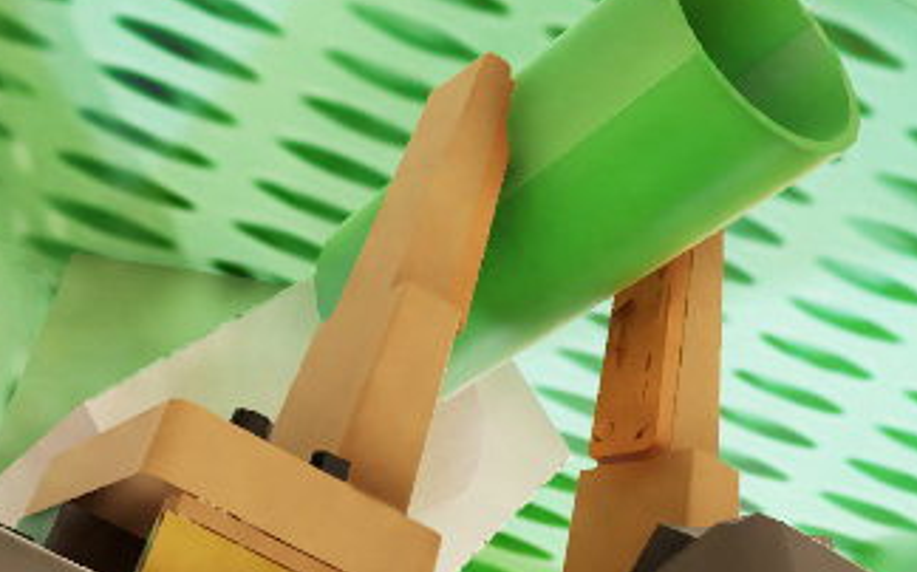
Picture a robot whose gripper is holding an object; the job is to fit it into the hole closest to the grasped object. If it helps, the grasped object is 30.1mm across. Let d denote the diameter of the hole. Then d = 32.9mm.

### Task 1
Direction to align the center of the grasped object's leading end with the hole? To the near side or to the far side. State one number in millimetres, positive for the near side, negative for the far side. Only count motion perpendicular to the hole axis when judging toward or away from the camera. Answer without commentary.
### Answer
-3.8

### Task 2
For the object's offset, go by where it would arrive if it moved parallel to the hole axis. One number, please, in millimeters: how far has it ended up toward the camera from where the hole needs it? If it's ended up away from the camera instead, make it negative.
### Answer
+3.8 mm

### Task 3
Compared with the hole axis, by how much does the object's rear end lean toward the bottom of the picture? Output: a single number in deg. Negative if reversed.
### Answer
-1.0

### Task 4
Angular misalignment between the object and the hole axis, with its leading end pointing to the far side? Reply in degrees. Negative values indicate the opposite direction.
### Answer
-0.7

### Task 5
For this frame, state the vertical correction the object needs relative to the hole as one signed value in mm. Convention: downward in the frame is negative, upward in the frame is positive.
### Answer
-12.5 mm

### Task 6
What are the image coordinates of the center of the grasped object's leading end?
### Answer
(398, 305)

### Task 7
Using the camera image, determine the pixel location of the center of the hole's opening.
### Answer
(401, 402)

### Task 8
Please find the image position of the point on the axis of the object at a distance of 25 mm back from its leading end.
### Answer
(496, 233)

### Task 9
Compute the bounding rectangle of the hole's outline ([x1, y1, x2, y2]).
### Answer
[313, 302, 483, 513]

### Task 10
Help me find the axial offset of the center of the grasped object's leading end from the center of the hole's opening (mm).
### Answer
15.2 mm

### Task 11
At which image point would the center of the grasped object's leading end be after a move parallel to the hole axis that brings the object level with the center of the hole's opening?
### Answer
(347, 342)
